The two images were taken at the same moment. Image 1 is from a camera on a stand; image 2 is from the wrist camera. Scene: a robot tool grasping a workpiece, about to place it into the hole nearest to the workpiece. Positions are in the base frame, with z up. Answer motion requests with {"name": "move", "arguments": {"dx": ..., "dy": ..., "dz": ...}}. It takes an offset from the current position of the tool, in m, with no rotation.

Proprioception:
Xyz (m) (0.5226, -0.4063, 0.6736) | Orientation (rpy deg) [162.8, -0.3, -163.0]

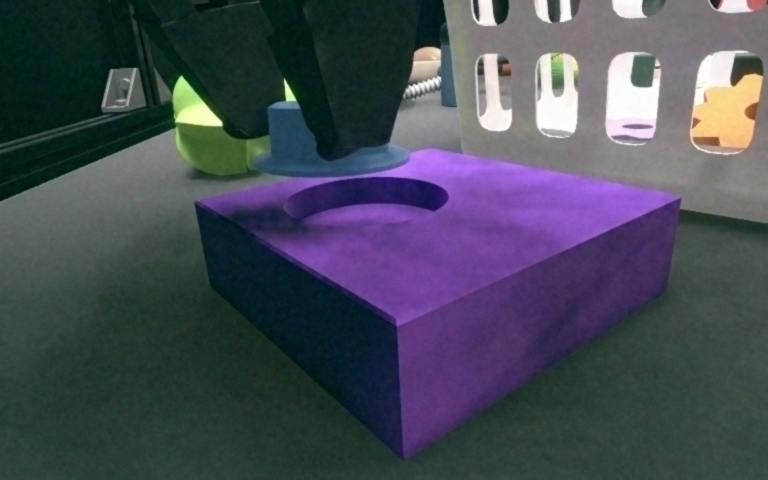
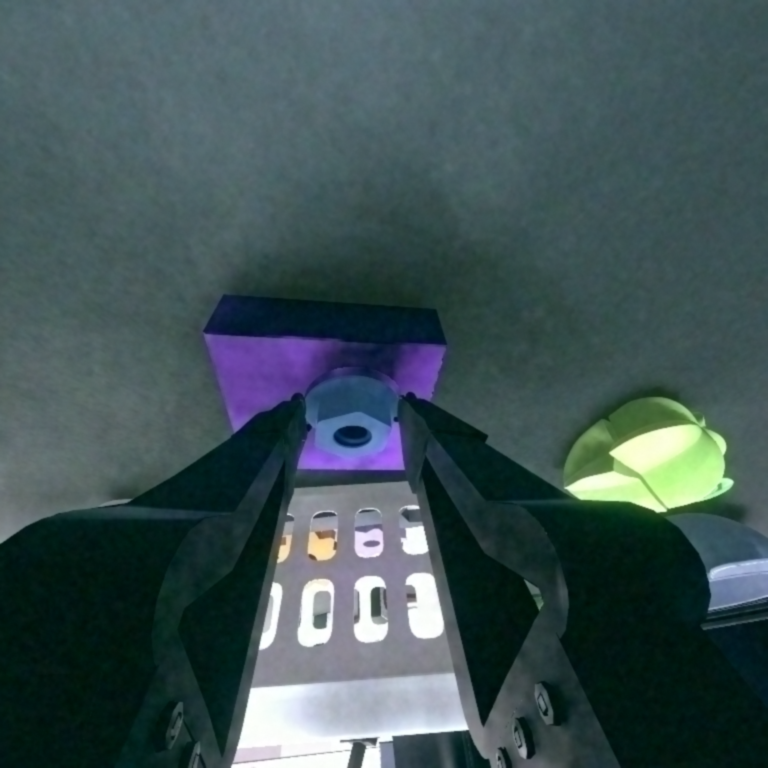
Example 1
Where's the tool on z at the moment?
0.6736 m

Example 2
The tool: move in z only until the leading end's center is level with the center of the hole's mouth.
{"name": "move", "arguments": {"dx": 0.0000, "dy": 0.0000, "dz": -0.0105}}

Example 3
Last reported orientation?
[162.8, -0.3, -163.0]
